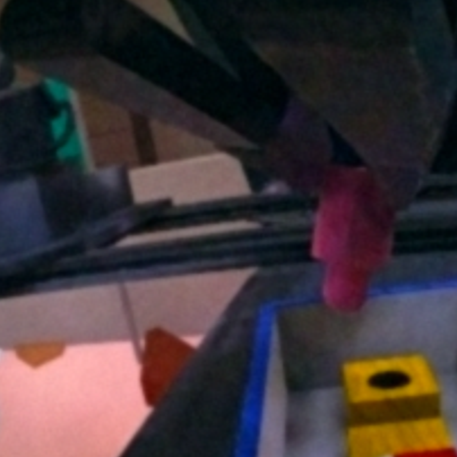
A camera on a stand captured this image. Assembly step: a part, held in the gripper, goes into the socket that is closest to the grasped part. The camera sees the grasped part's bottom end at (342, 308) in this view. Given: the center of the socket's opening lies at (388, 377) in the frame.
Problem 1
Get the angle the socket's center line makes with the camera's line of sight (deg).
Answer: 64.0°
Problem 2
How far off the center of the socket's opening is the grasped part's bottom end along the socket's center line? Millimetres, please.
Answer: 19.2 mm
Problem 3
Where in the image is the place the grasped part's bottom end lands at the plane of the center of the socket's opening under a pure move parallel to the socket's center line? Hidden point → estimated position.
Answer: (349, 380)
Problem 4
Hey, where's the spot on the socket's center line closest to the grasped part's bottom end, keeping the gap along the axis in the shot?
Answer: (384, 304)
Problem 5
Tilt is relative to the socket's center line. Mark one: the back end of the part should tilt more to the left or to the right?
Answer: left
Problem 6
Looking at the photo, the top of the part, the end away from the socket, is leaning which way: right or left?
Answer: right
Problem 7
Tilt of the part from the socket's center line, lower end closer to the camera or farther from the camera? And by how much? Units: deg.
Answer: Closer, 8.5°
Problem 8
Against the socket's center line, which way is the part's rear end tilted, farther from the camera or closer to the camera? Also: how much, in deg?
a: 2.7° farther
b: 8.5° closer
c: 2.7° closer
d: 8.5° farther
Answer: d
